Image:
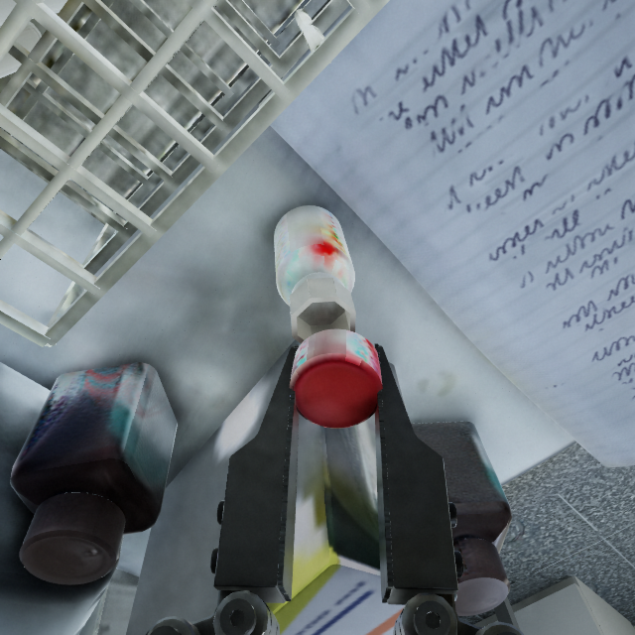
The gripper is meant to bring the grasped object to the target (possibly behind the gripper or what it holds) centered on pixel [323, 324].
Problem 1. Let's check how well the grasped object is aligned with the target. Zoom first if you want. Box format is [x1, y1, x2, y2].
[230, 230, 430, 430]
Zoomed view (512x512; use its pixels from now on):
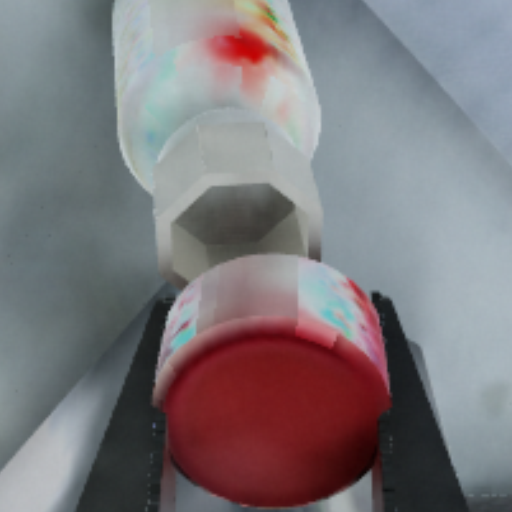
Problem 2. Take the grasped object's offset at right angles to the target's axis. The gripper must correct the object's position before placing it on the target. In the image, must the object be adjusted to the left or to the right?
To the left
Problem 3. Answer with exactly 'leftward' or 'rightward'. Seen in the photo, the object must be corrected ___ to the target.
leftward
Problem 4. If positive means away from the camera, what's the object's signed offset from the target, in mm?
+10 mm
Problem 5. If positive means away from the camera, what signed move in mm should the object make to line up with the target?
-10 mm
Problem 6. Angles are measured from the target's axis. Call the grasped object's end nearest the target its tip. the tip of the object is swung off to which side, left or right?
right
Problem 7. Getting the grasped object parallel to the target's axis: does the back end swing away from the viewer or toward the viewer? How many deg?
5.6° away
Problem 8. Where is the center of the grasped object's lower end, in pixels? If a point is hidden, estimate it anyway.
[273, 346]
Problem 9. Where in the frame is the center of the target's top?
[239, 241]
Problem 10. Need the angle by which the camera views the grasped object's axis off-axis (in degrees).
34.3
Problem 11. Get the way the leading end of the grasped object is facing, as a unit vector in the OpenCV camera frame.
[0.05, -0.49, 0.87]
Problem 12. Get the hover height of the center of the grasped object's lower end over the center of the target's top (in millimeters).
5
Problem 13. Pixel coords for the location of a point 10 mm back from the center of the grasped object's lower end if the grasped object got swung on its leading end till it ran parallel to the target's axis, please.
[286, 411]
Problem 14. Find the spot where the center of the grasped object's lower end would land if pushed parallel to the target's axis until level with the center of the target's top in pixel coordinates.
[268, 319]
